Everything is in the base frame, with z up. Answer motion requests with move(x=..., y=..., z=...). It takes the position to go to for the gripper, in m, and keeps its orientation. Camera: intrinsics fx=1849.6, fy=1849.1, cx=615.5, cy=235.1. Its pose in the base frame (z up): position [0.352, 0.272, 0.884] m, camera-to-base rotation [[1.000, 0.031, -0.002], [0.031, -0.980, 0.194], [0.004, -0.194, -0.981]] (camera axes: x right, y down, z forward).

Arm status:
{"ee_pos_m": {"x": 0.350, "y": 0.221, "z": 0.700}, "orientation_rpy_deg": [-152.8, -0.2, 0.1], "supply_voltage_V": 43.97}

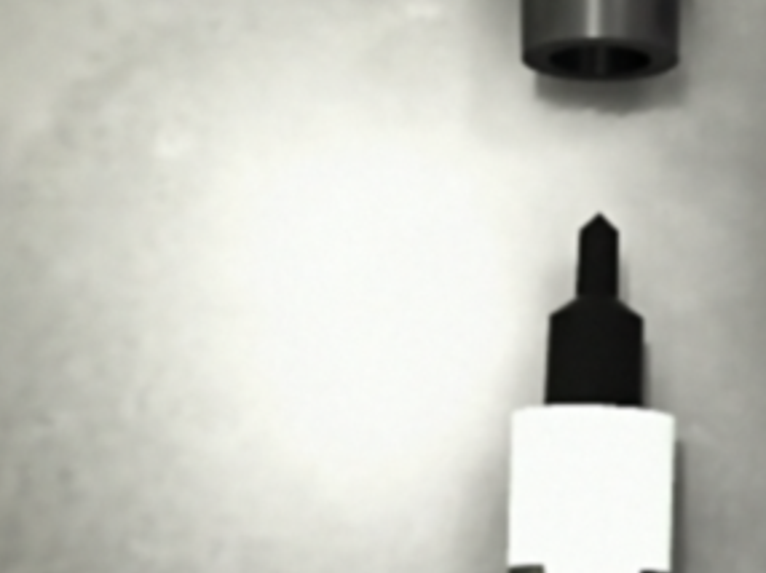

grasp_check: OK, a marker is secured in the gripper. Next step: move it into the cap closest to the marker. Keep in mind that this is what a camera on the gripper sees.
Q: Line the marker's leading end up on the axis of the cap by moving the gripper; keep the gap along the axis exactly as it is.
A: move(x=0.350, y=0.221, z=0.702)
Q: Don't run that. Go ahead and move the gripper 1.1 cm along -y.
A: move(x=0.350, y=0.210, z=0.700)
